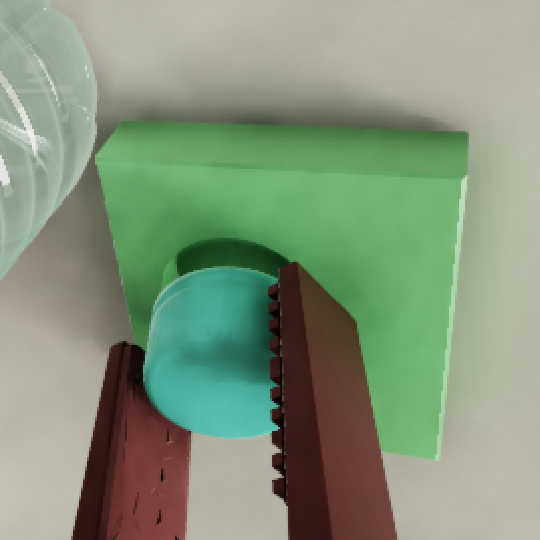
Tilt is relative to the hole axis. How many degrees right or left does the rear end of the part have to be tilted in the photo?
11° left.
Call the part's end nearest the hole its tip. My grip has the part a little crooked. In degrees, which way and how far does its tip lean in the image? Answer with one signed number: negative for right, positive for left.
11°
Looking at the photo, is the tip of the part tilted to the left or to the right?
To the left.
